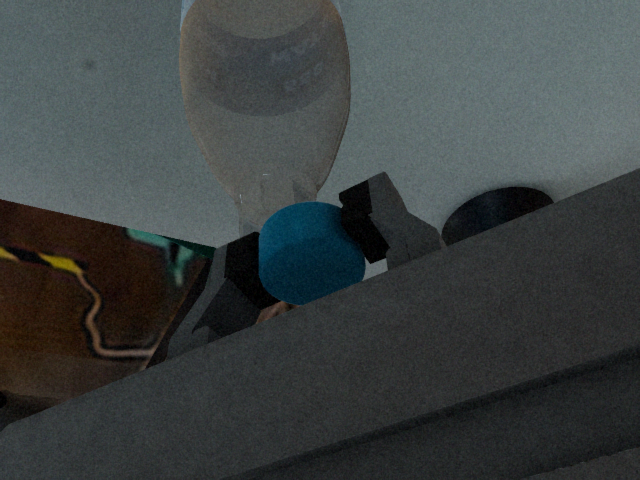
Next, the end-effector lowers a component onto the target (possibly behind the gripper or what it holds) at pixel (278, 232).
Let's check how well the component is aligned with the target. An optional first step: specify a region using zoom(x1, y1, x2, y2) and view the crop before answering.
zoom(240, 100, 460, 320)
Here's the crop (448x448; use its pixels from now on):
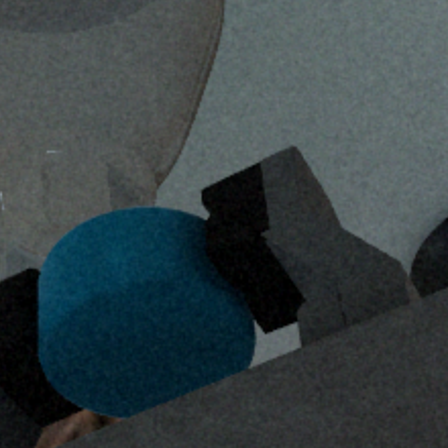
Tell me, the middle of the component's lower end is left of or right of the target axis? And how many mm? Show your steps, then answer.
Leading end at x=142, y=279, target at x=78, y=269
Gap along the axis ≈ 5.0 mm
Pushed straight on, it lands at x=139, y=254
Its miss has a component of 62.5 px right
Scale that way ≈ 6.59 px/mm
Offset = 62.5 / 6.59 = 9.5 mm
Final answer: Right, 9.5 mm
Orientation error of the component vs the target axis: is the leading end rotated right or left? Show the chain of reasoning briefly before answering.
Leading end at x=142, y=279
10 mm back along its center line: x=146, y=329
If it were straight, that would be at x=148, y=332
The difference has a component of 2.2 px left
At about 6.96 px/mm, that's 2.2 / 6.96 = 0.3 mm
Its tail end leans asin(0.3 / 10) = 2° that way, so its leading end points right
Final answer: Right
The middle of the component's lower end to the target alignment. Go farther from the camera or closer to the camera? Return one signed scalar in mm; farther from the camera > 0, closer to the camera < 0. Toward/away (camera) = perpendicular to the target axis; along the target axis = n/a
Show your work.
Leading end at x=142, y=279, target at x=78, y=269
Gap along the axis ≈ 5.0 mm
Pushed straight on, it lands at x=139, y=254
Its miss has a component of 9.7 px closer to the camera
Scale that way ≈ 4.28 px/mm
Offset = 9.7 / 4.28 = 2.3 mm
Final answer: 2.3
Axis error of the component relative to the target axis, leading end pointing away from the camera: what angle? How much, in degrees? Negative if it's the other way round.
4
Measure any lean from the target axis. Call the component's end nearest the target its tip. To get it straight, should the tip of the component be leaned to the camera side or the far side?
Lean it 4° to the camera side.
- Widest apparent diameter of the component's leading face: 207 px
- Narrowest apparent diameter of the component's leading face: 144 px
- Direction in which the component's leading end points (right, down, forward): [-0.07, -0.72, 0.69]
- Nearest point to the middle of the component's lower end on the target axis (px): x=80, y=295
